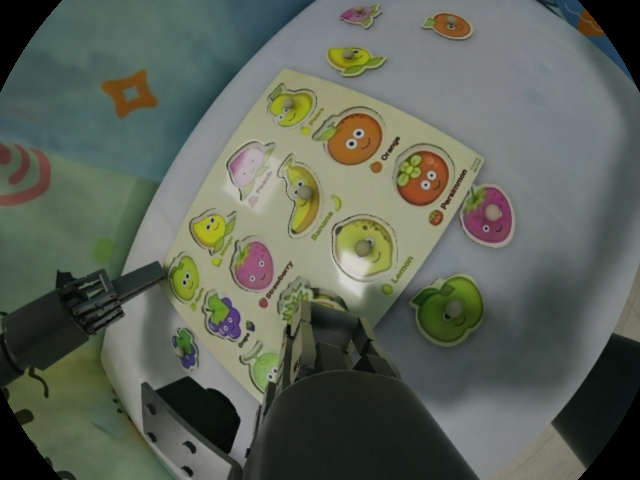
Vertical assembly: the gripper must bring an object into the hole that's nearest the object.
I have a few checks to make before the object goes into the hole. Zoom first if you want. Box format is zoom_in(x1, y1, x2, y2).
zoom_in(240, 240, 400, 400)
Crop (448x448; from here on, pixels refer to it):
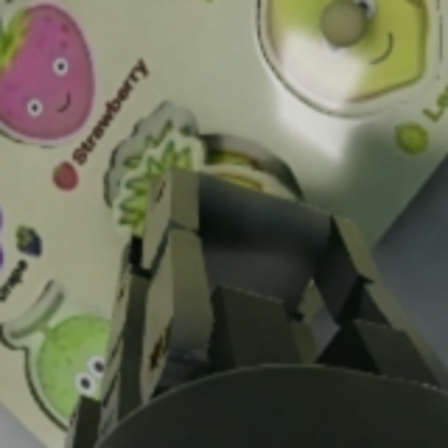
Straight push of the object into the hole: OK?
Not yet. Swing the object's back end 5 degrees right, pivoting on its leading end. Shift the object 5 mm left and 7 mm up in the image. Then slide it straight in.
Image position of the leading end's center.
x=213, y=235
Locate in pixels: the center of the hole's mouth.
x=201, y=205
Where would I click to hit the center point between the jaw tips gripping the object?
x=174, y=231
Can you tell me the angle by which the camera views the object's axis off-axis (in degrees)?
27
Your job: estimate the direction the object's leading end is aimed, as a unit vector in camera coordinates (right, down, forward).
[0.40, 0.12, 0.91]
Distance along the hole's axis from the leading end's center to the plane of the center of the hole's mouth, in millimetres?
5 mm
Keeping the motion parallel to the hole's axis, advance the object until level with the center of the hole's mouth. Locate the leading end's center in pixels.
x=219, y=230
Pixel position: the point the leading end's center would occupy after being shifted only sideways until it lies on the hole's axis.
x=194, y=209
